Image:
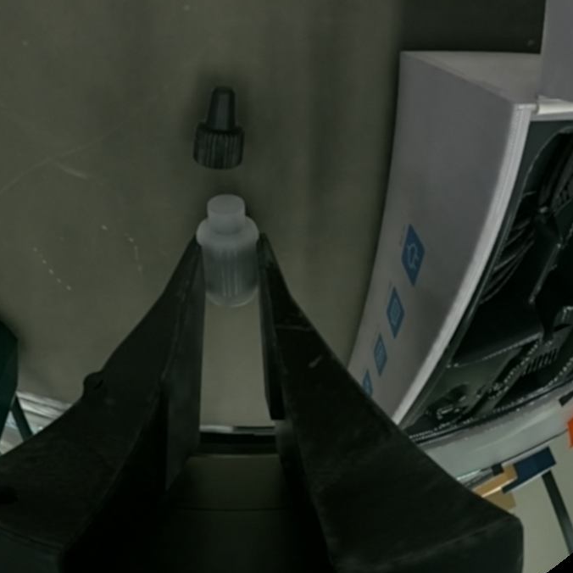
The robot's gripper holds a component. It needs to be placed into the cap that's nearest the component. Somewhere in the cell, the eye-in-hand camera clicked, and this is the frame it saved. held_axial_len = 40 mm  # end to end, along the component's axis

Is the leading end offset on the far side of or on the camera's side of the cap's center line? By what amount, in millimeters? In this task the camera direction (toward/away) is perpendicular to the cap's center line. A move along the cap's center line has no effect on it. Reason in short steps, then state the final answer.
Leading end at (225, 204), cap at (217, 159)
Gap along the axis ≈ 12.5 mm
Pushed straight in, it lands at (229, 170)
Its miss has a component of 9.3 px towards the camera
Scale that way ≈ 1.45 px/mm
Offset = 9.3 / 1.45 = 6.4 mm
Answer: Camera's side, 6.4 mm

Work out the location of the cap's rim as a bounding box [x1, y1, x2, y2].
[197, 150, 237, 168]

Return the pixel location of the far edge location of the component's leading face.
(226, 194)
